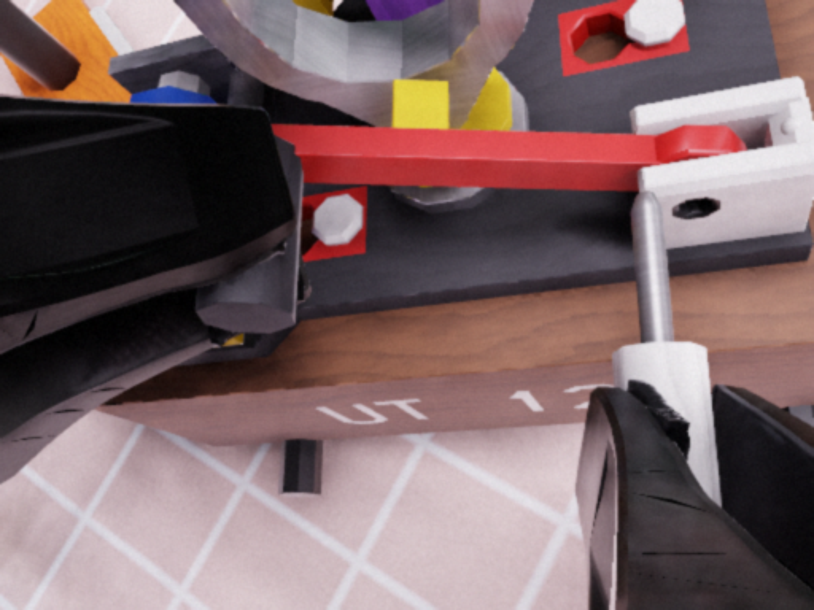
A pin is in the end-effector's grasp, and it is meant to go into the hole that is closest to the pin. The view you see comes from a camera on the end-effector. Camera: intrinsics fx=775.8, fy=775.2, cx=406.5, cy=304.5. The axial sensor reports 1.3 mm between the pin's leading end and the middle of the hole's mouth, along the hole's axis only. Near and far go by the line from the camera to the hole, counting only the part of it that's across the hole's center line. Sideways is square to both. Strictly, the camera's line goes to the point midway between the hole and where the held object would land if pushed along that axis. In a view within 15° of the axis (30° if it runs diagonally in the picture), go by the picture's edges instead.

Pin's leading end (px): [645, 193]
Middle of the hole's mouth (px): [695, 208]
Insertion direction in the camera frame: [0.00, -0.94, 0.35]
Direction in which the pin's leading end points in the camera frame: [0.00, -0.97, 0.24]
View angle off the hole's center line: 64°
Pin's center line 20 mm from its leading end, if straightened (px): [658, 307]
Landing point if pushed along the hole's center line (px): [644, 186]
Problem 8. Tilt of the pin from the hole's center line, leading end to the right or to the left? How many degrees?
Right, 2°
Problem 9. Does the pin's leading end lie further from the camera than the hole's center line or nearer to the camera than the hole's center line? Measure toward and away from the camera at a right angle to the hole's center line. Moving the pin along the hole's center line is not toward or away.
Nearer
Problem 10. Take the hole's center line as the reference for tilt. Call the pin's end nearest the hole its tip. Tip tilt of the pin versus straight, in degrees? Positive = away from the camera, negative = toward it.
-6°
